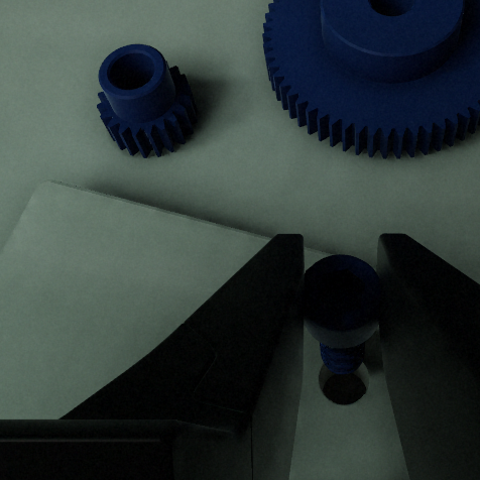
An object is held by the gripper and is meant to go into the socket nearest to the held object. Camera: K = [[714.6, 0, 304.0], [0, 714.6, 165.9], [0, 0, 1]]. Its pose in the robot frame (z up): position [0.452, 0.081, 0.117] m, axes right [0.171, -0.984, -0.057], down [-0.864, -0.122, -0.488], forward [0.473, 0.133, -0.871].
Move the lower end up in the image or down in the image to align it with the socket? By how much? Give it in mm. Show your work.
Lower end at (342, 352), socket at (344, 378)
Gap along the axis ≈ 4.0 mm
Pushed straight in, it lands at (342, 358)
Its miss has a component of 20.4 px up in the image
Scale that way ≈ 5.5 px/mm
Offset = 20.4 / 5.5 = 3.7 mm
Answer: down, 3.7 mm
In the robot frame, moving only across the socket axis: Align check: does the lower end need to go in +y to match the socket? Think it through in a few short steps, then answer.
Move right ≈ 0.1 mm, along [0.17, -0.99, 0.00]
Move down in the image ≈ 3.7 mm, along [-0.99, -0.17, 0.00]
y: 0.1 × -0.99 + 3.7 × -0.17 = -0.7 mm
Answer: no
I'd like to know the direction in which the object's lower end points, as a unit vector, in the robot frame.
[-0.07, -0.01, -1.00]
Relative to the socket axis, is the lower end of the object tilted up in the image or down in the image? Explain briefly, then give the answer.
Lower end at (342, 352)
20 mm back along its center line: (341, 310)
If it were straight, that would be at (341, 319)
The difference has a component of 8.5 px up in the image
At about 6.23 px/mm, that's 8.5 / 6.23 = 1.4 mm
Its back end leans asin(1.4 / 20) = 4° that way, so its lower end points down in the image
Answer: down
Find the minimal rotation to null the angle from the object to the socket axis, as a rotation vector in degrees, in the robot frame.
[0, -4, 0]
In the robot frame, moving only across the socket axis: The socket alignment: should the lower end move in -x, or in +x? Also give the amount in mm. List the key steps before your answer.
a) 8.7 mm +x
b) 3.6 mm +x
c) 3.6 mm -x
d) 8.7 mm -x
Move right ≈ 0.1 mm, along [0.17, -0.99, 0.00]
Move down in the image ≈ 3.7 mm, along [-0.99, -0.17, 0.00]
x: 0.1 × 0.17 + 3.7 × -0.99 = -3.6 mm
Answer: c
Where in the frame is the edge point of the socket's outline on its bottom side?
(344, 404)
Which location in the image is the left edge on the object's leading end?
(320, 353)
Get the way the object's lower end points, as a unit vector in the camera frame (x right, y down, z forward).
[0.05, 0.55, 0.84]
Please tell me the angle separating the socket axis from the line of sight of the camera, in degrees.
13°
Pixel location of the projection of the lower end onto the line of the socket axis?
(343, 373)
